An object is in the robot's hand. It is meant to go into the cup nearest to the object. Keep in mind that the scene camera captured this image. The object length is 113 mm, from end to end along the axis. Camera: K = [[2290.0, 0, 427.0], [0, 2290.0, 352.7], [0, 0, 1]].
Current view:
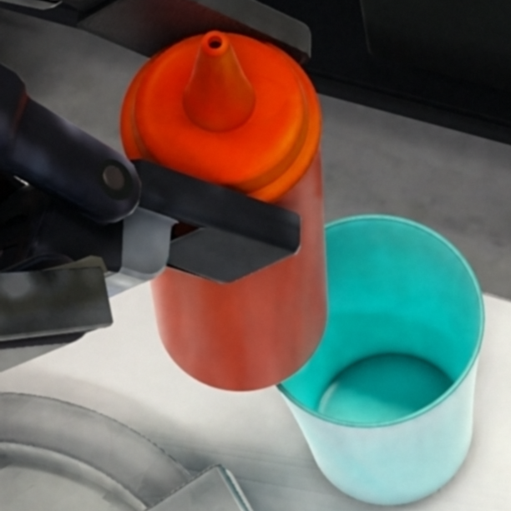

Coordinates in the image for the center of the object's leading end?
(242, 313)

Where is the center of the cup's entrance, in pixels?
(369, 318)

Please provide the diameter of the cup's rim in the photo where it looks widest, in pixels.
220 px

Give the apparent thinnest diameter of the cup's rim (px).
201 px

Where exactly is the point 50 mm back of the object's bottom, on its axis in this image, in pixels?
(232, 210)

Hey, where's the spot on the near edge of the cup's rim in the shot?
(396, 418)

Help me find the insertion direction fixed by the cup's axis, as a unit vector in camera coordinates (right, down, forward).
[0.05, 0.37, 0.93]

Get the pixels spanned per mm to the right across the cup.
4.8

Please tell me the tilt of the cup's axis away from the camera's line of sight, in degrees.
23 deg

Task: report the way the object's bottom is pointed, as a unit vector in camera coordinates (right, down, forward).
[-0.04, 0.37, 0.93]

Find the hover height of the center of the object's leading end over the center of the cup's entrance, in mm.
6.9 mm

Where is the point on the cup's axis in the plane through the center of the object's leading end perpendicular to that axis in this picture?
(366, 305)

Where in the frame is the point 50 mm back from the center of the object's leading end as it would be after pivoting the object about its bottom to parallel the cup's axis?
(207, 209)

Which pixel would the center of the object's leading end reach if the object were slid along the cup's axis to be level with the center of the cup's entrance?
(246, 326)

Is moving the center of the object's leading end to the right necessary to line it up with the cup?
Yes

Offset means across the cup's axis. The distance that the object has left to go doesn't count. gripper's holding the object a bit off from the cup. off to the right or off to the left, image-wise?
to the left

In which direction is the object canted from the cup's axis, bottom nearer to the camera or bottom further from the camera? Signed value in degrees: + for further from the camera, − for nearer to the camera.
2

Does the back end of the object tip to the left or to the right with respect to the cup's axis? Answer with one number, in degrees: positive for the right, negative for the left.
5

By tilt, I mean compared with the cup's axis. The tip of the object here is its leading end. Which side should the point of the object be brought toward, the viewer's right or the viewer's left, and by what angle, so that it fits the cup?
The viewer's right, 5°
